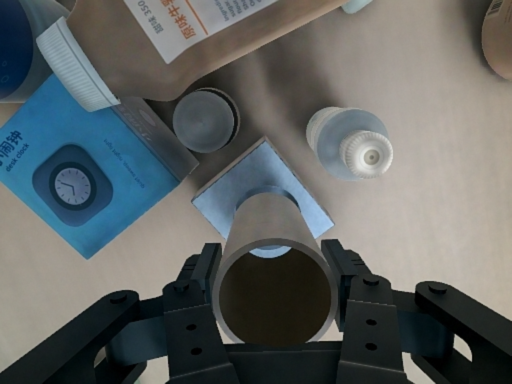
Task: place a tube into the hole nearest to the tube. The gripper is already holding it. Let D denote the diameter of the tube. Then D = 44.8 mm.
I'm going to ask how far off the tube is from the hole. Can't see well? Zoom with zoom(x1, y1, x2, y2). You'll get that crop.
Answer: zoom(130, 94, 420, 384)
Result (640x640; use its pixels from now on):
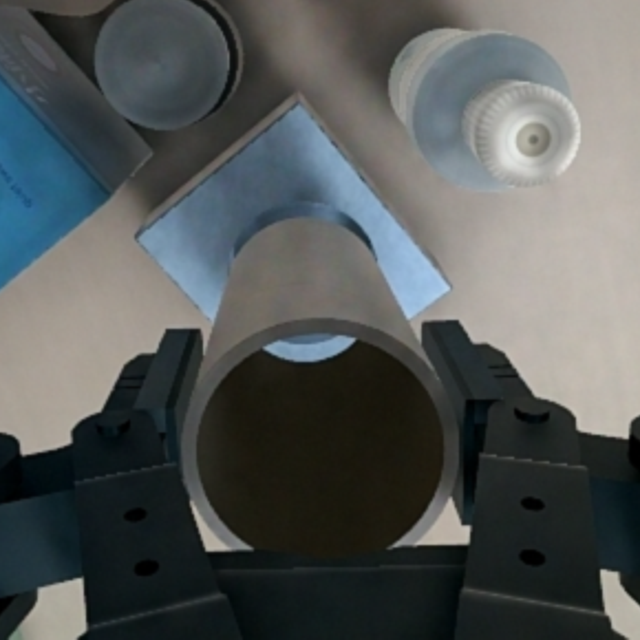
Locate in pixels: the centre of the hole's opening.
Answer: (302, 274)
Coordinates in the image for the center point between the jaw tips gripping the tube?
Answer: (313, 379)
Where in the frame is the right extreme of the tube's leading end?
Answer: (383, 290)
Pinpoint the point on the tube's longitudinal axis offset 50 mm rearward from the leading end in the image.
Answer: (310, 353)
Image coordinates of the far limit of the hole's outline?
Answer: (306, 344)
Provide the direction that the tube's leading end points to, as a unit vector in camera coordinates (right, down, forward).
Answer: [0.01, -0.16, 0.99]
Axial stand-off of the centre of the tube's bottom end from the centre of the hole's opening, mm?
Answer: 15 mm
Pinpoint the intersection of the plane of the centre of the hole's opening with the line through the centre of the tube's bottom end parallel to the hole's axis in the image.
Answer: (303, 277)
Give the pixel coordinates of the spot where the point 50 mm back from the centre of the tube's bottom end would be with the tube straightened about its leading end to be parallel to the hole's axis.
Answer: (309, 374)
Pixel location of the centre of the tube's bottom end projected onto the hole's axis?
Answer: (303, 291)
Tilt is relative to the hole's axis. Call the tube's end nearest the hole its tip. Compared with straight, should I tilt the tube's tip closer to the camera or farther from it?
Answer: Closer to the camera.
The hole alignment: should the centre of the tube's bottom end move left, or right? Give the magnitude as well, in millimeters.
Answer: 0 mm
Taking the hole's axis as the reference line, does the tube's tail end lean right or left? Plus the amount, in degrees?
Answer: right, 1 deg
